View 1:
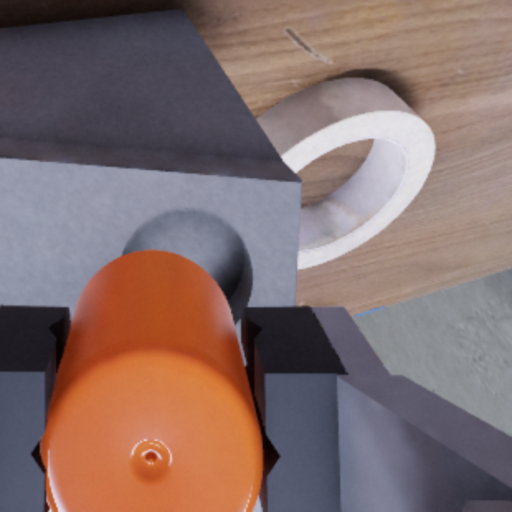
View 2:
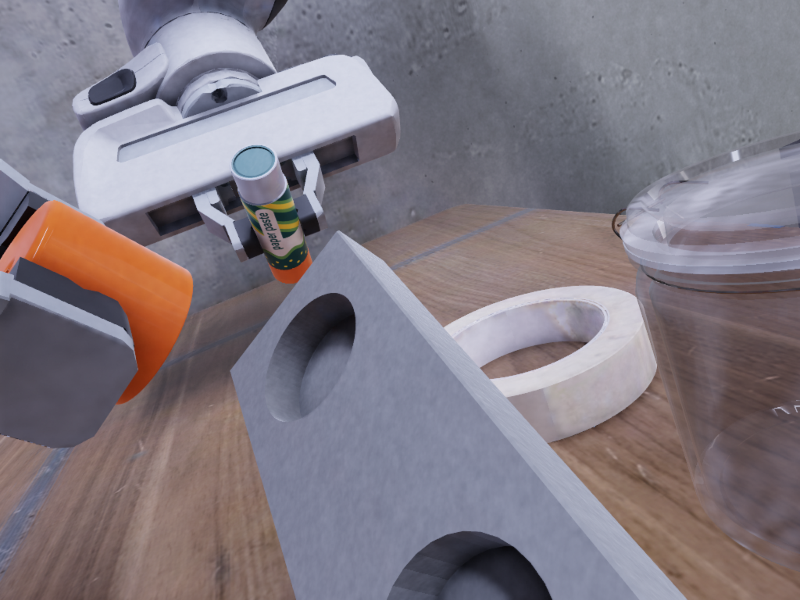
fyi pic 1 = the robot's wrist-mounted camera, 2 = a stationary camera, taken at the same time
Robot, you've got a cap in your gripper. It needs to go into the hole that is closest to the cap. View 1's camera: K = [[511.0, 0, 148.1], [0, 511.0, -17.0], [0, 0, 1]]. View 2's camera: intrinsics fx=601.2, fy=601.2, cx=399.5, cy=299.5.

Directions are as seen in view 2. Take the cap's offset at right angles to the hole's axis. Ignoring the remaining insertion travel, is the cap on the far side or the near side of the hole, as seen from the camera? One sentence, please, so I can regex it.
It is on the near side.
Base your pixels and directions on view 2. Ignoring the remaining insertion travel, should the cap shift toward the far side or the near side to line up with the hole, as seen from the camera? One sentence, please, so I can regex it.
It should shift toward the far side.
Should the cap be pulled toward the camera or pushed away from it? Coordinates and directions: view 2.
pushed
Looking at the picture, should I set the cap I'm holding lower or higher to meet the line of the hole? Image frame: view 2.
higher
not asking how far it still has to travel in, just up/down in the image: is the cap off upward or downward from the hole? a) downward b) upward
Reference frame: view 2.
a
